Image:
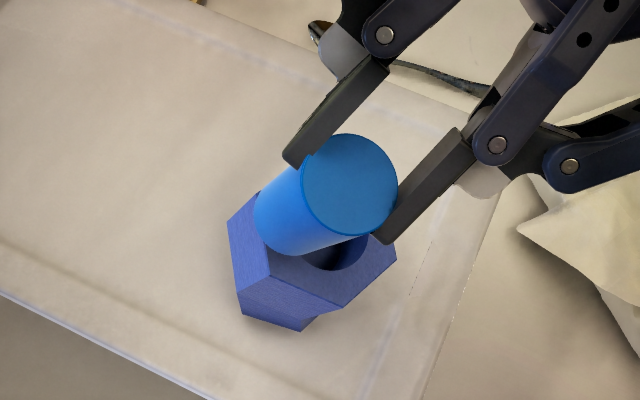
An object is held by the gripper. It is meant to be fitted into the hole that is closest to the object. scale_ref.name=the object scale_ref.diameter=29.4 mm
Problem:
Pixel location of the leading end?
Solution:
(292, 215)

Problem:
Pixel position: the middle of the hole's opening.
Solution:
(329, 227)

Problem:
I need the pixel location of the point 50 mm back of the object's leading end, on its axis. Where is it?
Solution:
(339, 189)

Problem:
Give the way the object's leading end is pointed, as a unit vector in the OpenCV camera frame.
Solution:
[-0.32, 0.17, 0.93]

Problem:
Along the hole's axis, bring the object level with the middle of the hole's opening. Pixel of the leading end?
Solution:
(282, 222)

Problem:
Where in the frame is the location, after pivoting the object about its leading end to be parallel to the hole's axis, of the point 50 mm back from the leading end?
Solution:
(348, 175)

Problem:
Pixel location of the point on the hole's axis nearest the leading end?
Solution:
(340, 220)

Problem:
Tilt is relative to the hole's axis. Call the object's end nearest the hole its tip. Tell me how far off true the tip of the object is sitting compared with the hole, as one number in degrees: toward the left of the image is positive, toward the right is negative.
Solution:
-3°

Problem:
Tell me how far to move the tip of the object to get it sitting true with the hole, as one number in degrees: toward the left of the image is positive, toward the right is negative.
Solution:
3°

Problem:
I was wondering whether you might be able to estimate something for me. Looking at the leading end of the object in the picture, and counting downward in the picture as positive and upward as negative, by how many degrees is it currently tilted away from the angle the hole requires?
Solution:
-5°

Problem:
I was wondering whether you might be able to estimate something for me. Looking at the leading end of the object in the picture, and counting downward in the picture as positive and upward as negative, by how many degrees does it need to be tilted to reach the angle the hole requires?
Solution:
+5°
